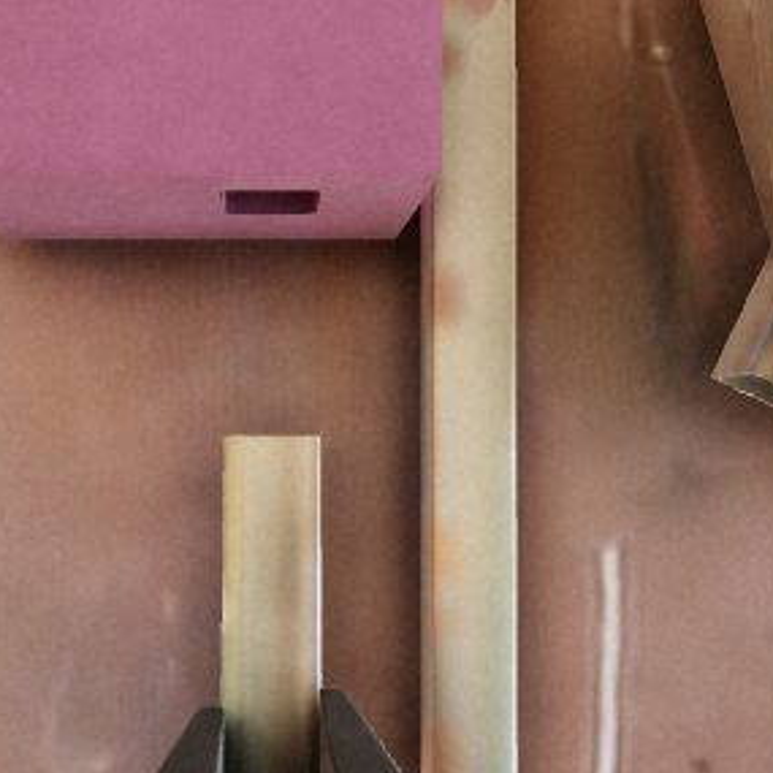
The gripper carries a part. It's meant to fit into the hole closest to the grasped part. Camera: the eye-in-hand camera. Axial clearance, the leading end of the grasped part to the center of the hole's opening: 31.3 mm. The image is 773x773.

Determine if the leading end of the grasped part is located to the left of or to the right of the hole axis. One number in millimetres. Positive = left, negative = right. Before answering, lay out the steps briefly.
Leading end at [273, 441], hole at [270, 202]
Gap along the axis ≈ 31.3 mm
Pushed straight in, it lands at [274, 199]
Its miss has a component of 4.1 px right
Scale that way ≈ 7.68 px/mm
Offset = 4.1 / 7.68 = 0.5 mm
=> -0.5
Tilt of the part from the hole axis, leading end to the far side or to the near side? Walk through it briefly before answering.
If it were straight, the part would be seen about 91° from end-on
It's seen about 83° from end-on
Its rear end leans 91 - 83 = 8° to the near side, so its leading end points to the far side
=> far side
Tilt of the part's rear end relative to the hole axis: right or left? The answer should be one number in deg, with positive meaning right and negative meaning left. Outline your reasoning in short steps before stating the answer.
Leading end at [273, 441]
30 mm back along its center line: [272, 682]
If it were straight, that would be at [272, 675]
The difference has a component of 0.3 px left
At about 7.95 px/mm, that's 0.3 / 7.95 = 0.0 mm
Its rear end leans asin(0.0 / 30) = 0° that way
=> 0
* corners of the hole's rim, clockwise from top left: [219, 190], [321, 190], [316, 213], [224, 214]
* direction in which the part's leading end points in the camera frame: [0.01, -0.99, 0.15]
